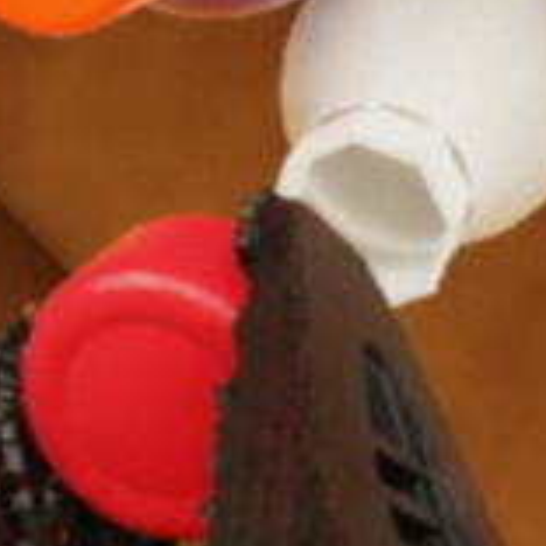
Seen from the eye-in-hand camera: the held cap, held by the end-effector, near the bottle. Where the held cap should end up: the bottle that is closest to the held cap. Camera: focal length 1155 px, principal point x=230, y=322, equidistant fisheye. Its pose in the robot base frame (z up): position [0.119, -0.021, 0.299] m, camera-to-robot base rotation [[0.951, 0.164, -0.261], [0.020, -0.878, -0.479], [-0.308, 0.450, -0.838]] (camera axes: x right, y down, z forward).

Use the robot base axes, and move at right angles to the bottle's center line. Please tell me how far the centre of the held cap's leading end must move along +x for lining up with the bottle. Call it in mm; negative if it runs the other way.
+9

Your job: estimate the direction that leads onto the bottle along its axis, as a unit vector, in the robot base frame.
[0.00, 0.00, -1.00]

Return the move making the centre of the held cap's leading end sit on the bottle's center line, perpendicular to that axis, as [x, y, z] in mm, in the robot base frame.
[9.2, 3.1, 0.0]

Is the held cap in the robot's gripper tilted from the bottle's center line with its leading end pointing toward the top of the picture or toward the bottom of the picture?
Down

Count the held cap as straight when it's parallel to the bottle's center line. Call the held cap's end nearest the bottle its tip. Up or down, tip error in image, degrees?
Down 4°

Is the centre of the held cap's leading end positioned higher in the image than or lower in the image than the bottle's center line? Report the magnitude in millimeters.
3 mm lower

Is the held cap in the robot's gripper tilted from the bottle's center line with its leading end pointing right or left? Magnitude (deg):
2° right

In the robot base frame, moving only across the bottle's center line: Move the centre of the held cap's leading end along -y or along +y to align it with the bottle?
+y

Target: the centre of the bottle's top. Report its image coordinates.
x=361, y=225

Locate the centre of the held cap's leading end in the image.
x=207, y=353

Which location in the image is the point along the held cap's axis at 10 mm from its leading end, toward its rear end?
x=169, y=395

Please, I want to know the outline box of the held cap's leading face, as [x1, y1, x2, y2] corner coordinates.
[78, 215, 348, 479]

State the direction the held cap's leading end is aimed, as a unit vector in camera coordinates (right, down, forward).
[0.34, -0.37, 0.86]

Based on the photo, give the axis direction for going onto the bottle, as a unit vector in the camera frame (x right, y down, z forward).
[0.31, -0.45, 0.84]

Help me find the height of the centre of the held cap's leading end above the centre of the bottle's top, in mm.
30

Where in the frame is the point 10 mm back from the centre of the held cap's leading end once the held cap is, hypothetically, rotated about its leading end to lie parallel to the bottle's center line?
x=173, y=403

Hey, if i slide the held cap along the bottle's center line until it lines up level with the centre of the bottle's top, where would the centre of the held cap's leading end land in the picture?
x=286, y=238

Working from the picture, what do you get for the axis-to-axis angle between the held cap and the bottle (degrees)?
5

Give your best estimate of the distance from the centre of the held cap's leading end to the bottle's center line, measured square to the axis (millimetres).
10
